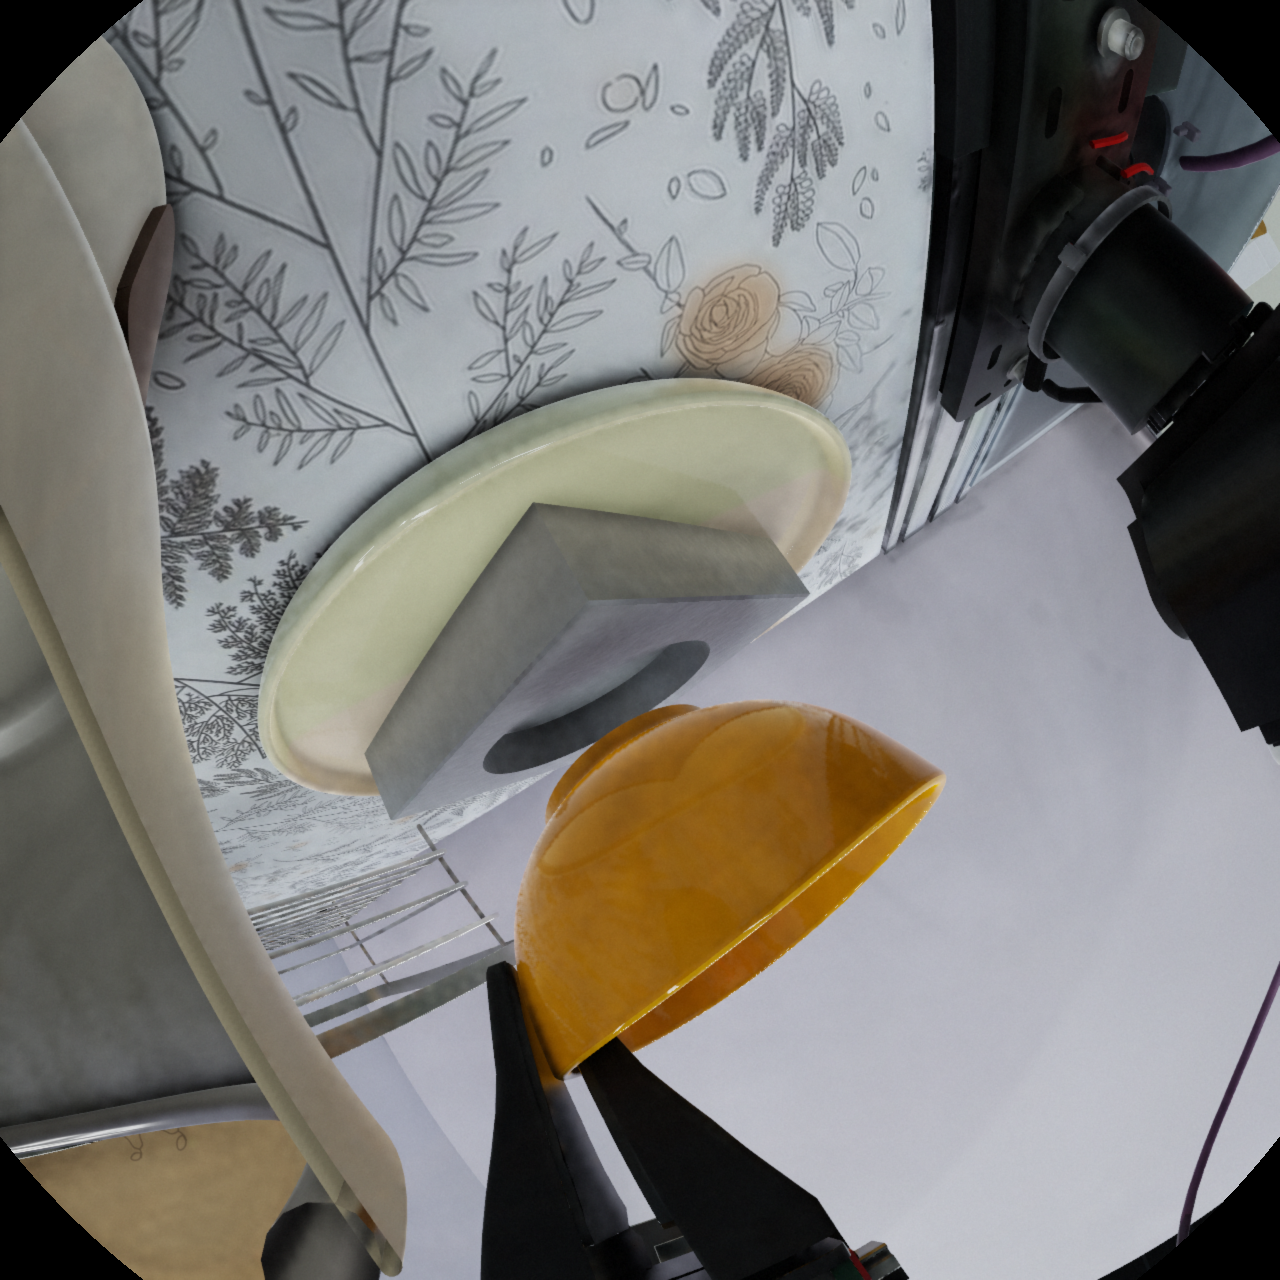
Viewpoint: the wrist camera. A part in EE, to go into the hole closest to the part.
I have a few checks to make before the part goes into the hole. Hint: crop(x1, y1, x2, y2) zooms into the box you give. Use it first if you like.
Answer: crop(180, 360, 860, 1040)
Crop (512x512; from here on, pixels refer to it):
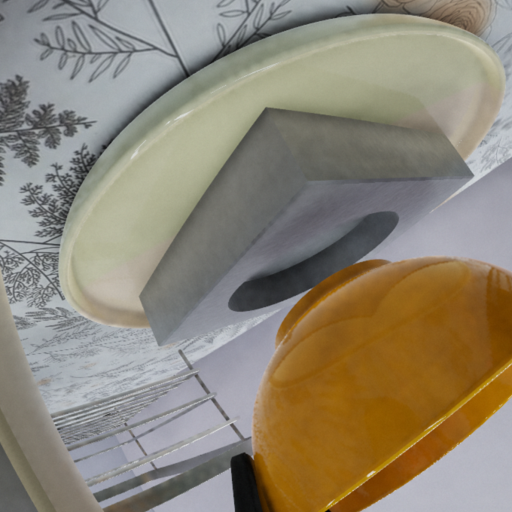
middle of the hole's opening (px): (316, 266)
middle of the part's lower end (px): (340, 315)
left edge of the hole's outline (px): (232, 310)
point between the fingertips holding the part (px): (267, 464)
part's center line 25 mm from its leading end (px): (381, 367)
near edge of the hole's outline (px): (303, 241)
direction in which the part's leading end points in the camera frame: [-0.55, -0.58, 0.60]
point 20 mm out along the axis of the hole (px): (338, 305)
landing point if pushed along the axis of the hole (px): (305, 251)

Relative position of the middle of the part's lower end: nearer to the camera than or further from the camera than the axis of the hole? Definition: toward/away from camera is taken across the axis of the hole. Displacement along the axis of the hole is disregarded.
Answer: nearer

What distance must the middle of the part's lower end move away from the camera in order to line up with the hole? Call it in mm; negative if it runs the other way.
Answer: 29.7

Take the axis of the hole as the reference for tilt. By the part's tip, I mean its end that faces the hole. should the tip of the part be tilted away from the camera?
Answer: no

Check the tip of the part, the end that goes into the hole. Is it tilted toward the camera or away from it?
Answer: Away from it

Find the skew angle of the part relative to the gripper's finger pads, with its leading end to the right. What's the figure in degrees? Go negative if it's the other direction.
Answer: -11
